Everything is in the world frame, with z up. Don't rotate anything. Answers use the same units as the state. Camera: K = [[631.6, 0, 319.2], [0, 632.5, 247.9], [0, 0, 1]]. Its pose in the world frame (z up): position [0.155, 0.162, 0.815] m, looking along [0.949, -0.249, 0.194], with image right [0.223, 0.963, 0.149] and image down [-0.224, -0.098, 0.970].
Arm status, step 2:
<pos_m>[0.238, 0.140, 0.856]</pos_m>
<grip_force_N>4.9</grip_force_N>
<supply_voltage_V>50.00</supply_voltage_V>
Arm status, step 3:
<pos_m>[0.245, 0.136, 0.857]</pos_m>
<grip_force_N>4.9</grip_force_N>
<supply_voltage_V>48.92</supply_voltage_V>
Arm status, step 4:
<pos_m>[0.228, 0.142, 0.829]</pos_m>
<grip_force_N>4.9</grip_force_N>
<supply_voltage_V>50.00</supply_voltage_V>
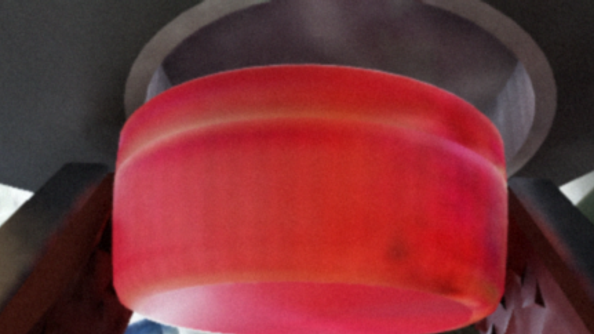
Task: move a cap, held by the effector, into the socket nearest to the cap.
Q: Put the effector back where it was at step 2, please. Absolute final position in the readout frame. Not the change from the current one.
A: [0.238, 0.140, 0.856]
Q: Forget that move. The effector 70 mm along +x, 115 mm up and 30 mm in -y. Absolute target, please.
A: [0.298, 0.112, 0.944]
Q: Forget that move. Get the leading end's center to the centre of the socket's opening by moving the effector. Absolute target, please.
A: [0.231, 0.145, 0.827]
